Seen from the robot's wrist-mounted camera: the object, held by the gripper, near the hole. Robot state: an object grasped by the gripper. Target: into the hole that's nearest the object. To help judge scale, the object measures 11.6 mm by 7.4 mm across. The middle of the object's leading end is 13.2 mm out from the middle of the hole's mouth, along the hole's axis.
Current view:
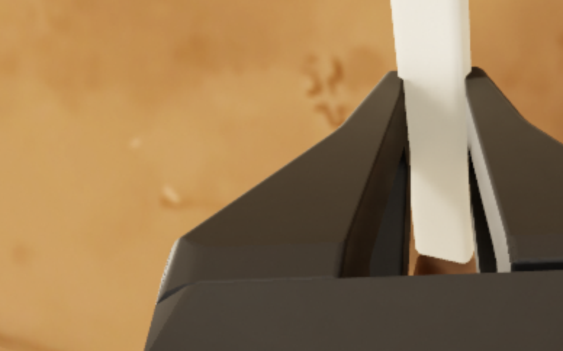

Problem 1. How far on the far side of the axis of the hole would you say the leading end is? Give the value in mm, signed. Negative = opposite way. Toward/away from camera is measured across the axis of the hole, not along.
-3.4
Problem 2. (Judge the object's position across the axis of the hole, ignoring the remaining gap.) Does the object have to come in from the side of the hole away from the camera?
No
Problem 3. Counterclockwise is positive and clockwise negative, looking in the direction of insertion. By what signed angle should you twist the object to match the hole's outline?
+7°
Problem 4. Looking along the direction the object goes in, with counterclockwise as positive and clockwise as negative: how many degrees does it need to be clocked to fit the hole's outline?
7°
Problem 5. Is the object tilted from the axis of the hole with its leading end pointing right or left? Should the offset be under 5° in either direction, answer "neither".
neither
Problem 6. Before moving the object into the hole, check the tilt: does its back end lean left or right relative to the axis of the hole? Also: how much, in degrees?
left, 1°
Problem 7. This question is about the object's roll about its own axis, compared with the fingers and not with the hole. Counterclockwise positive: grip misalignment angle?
-18°
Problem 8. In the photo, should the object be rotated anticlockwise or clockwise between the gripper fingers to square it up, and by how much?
It should be rotated 18° anticlockwise between the fingers.
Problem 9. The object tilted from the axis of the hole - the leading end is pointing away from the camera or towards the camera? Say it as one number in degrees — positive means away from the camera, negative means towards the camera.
-1
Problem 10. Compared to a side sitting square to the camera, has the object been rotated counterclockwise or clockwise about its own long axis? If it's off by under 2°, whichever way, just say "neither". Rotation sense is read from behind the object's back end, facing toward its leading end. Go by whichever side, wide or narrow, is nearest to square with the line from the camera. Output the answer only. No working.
clockwise
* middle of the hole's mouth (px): [446, 273]
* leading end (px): [446, 248]
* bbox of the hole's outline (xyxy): [410, 251, 481, 296]
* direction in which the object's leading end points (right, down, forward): [0.07, 0.75, 0.66]
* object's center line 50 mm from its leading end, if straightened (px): [440, 64]
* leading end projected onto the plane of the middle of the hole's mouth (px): [447, 286]
